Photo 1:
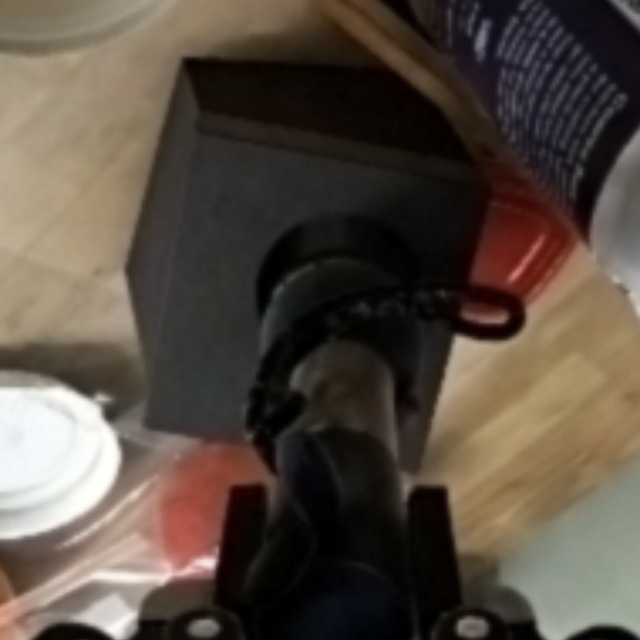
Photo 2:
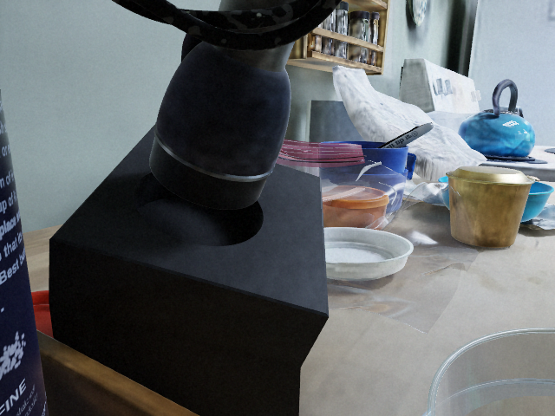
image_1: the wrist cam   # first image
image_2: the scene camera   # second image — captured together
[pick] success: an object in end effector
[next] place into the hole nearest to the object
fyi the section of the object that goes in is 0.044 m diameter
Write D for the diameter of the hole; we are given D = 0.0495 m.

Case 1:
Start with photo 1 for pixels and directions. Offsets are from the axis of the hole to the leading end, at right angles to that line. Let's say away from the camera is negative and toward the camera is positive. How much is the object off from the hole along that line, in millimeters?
-3.1 mm
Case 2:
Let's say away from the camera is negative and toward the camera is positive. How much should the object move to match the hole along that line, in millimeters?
+3.1 mm
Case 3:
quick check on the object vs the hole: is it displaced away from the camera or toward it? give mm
away from the camera, 3.1 mm
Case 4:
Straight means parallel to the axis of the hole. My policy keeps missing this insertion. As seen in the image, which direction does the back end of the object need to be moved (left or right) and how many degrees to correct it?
Right, 4 degrees
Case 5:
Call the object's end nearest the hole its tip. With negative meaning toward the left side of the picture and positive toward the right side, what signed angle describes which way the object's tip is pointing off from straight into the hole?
+4°
